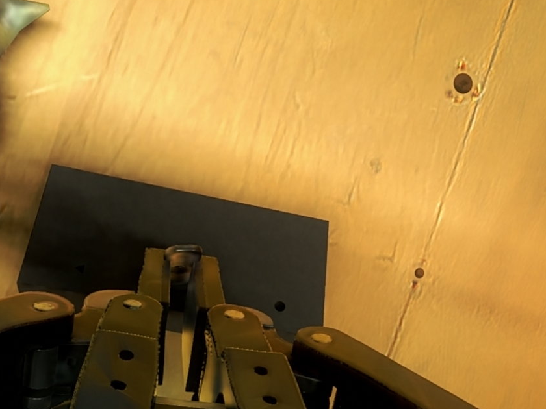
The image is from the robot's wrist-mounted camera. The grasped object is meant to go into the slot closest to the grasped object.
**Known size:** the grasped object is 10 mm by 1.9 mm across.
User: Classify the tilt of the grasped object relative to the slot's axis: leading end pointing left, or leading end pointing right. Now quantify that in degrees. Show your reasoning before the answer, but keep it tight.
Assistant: Leading end at (174, 282)
20 mm back along its center line: (182, 256)
If it were straight, that would be at (183, 256)
The difference has a component of 0.6 px left
At about 3.74 px/mm, that's 0.6 / 3.74 = 0.2 mm
Its tail end leans asin(0.2 / 20) = 1° that way, so its leading end points right
=> Right, 1°
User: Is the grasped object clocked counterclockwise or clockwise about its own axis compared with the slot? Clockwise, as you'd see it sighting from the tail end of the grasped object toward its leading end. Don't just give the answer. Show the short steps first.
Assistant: Across its leading end, its midline runs from (159, 283) to (188, 282)
Matched to the slot, that would run from (160, 279) to (188, 285)
So it's rolled about 13° counterclockwise
=> Counterclockwise
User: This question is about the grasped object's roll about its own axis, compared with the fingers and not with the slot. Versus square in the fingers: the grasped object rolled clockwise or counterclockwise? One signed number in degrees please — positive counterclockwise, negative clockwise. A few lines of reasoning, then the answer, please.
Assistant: Across its leading end, its midline runs from (159, 283) to (188, 282)
Square in the fingers, that would run from (159, 280) to (188, 284)
So it's rolled about 10° counterclockwise
=> +10
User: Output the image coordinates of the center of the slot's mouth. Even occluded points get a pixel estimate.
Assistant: (182, 287)
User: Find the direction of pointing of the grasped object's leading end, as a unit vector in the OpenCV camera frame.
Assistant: [-0.19, 0.45, 0.87]
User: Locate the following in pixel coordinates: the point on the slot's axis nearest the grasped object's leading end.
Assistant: (183, 285)
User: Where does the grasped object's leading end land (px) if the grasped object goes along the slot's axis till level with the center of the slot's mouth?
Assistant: (173, 285)
